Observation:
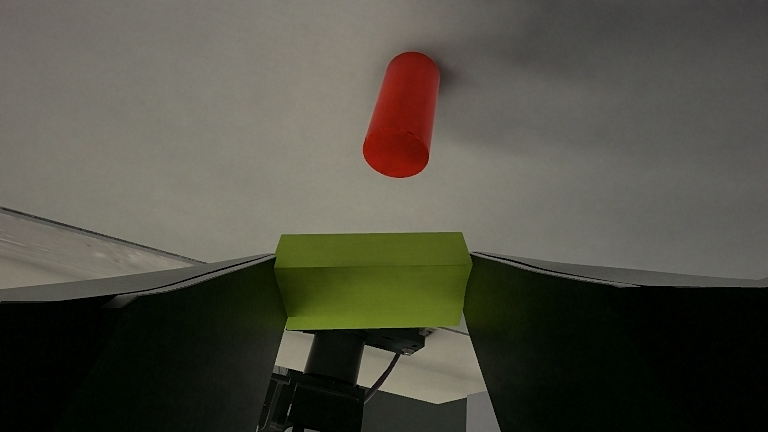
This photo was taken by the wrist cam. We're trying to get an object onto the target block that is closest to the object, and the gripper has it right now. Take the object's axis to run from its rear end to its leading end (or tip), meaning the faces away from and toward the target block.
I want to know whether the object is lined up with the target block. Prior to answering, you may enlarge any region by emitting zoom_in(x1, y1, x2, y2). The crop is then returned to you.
zoom_in(230, 120, 480, 370)
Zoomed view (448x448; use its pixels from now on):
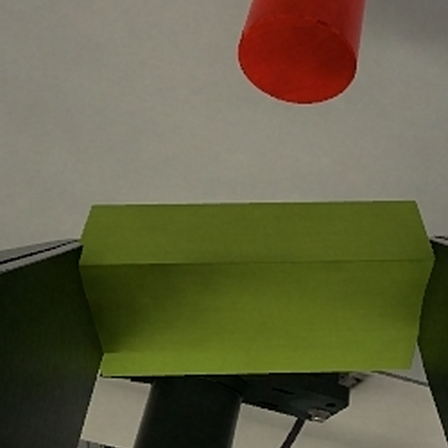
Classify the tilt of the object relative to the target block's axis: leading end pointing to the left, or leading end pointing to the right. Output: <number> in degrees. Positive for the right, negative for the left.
-9
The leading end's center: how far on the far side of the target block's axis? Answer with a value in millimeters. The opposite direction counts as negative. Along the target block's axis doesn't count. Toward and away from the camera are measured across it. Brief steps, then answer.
Leading end at (256, 260), target block at (296, 63)
Gap along the axis ≈ 43.3 mm
Pushed straight on, it lands at (296, 77)
Its miss has a component of 13.2 px further from the camera
Scale that way ≈ 3.49 px/mm
Offset = 13.2 / 3.49 = 3.8 mm
Final answer: +3.8
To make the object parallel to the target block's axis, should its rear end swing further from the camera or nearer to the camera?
further
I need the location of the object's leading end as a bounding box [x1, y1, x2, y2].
[90, 199, 416, 314]
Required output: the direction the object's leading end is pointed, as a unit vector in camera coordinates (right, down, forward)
[-0.03, -0.60, 0.80]
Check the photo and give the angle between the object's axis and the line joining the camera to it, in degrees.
45°
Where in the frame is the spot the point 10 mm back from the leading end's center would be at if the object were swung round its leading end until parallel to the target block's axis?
(243, 316)
